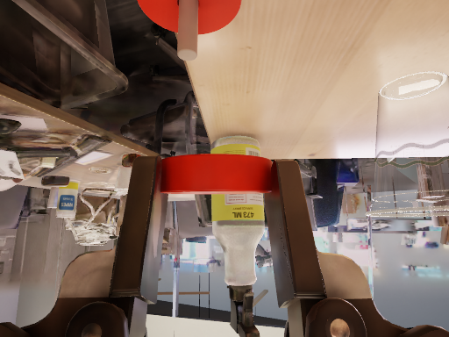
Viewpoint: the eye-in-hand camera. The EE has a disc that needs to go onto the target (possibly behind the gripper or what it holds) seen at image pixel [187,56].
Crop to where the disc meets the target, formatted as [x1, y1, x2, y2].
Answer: [100, 20, 330, 250]
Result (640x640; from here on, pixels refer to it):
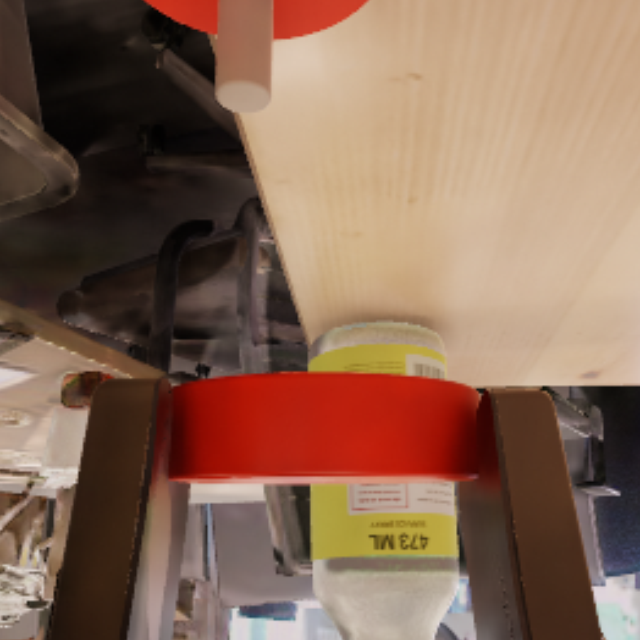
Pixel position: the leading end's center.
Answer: (322, 394)
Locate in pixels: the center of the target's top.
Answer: (243, 99)
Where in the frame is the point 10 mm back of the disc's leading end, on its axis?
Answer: (323, 479)
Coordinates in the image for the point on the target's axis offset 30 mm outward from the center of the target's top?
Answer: (238, 335)
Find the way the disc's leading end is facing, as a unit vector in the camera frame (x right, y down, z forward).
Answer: [0.00, -0.99, 0.10]
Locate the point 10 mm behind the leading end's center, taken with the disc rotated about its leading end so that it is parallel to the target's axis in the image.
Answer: (322, 478)
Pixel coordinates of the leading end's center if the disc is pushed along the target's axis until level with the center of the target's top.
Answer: (323, 120)
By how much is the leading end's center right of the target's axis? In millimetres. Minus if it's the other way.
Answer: 9.9
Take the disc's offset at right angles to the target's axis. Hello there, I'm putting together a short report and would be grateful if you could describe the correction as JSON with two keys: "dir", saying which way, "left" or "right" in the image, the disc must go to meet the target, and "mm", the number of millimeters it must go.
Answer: {"dir": "left", "mm": 9.9}
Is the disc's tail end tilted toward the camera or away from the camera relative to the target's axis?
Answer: Away
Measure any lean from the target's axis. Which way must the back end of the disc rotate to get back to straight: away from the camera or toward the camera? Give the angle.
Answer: Toward the camera, 6.0°
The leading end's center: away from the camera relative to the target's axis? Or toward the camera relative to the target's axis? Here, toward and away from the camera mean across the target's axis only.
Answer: Away
